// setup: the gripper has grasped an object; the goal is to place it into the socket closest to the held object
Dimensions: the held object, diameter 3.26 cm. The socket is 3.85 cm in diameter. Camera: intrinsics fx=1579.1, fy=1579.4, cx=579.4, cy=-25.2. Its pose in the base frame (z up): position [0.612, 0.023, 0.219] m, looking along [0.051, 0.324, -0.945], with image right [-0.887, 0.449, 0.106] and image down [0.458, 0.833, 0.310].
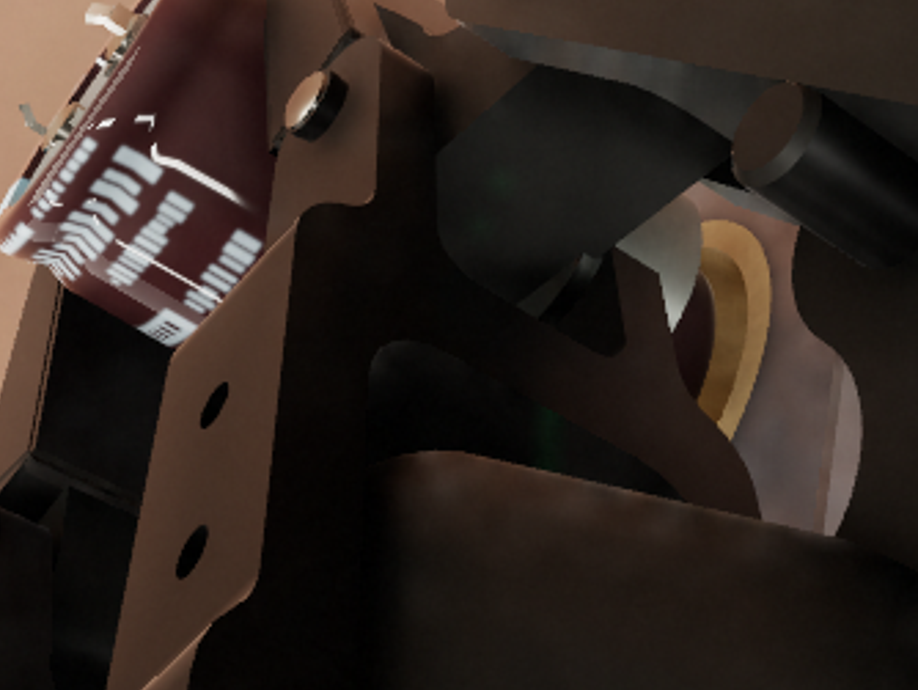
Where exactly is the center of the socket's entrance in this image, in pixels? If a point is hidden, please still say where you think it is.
x=621, y=409
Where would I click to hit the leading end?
x=616, y=406
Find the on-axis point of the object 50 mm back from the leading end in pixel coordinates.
x=192, y=144
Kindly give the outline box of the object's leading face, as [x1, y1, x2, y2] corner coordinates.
[518, 264, 722, 561]
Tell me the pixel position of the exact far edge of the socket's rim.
x=559, y=369
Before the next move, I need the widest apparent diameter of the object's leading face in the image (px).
330 px
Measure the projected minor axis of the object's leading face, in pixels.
142 px
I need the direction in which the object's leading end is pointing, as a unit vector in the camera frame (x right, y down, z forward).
[0.78, 0.56, 0.28]
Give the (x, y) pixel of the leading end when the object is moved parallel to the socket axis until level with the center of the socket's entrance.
x=634, y=417
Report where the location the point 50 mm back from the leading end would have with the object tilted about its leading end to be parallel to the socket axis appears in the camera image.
x=198, y=137
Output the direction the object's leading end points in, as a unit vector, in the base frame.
[-0.43, 0.90, -0.01]
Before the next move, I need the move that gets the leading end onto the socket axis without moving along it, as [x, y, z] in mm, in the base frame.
[1.2, 0.5, -3.1]
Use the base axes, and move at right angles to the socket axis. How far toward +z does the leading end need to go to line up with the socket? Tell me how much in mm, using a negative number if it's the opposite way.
-3
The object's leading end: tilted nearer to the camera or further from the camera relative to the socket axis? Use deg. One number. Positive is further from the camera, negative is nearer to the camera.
0
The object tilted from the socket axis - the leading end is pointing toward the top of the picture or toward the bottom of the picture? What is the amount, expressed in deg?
Up, 1 degree
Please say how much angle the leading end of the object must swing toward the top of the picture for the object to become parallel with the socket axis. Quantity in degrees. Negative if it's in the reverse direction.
-1
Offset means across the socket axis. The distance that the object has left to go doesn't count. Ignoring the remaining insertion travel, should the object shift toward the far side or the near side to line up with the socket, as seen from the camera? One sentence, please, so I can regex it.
It should shift toward the far side.
